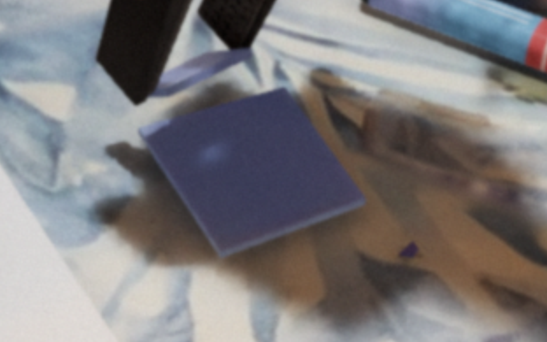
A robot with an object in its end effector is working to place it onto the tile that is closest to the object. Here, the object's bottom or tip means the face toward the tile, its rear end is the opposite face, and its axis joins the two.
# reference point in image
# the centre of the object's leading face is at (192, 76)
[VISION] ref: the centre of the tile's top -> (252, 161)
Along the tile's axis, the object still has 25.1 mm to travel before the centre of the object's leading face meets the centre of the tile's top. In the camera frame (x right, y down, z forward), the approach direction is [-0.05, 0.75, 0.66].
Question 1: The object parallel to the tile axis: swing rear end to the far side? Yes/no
No
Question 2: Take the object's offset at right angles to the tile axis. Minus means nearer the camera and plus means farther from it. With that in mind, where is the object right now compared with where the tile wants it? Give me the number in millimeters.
+13.3 mm
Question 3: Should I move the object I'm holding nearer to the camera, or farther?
I should move it nearer.
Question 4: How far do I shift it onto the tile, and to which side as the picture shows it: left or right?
19.6 mm to the right
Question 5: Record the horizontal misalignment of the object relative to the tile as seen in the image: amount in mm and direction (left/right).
19.6 mm left
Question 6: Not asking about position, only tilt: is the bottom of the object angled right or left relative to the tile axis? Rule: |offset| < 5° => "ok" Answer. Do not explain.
Right
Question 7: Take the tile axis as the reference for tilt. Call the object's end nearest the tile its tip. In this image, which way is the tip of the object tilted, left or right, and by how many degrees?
Right, 17.0 degrees
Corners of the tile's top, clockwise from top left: (138, 127), (281, 83), (372, 196), (218, 252)
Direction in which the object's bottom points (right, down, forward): [0.27, 0.92, 0.27]
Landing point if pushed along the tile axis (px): (194, 134)
